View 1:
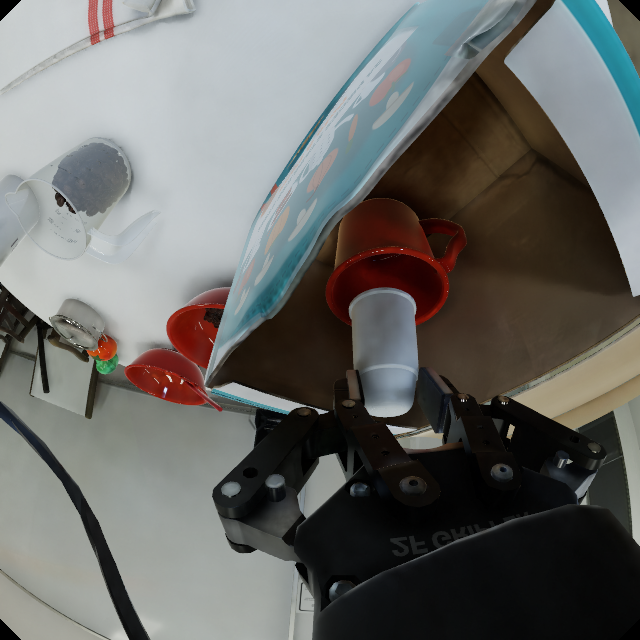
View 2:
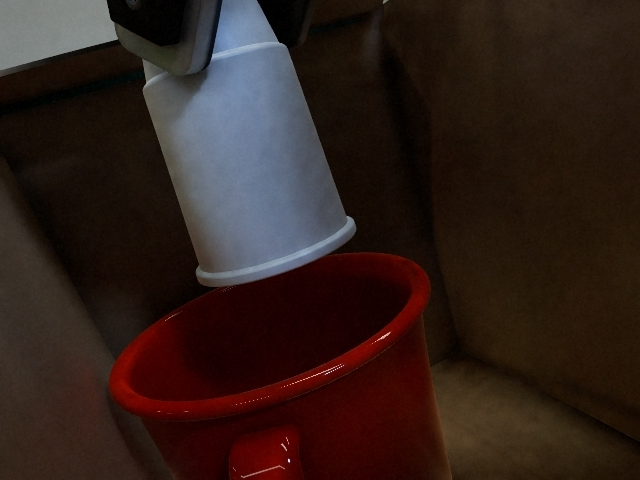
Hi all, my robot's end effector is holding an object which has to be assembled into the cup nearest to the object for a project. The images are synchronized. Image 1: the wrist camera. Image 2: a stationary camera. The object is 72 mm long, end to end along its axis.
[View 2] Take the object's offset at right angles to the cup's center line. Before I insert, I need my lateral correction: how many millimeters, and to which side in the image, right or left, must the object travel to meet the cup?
8 mm, left
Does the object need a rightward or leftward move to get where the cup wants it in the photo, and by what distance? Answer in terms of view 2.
Leftward, 8 mm
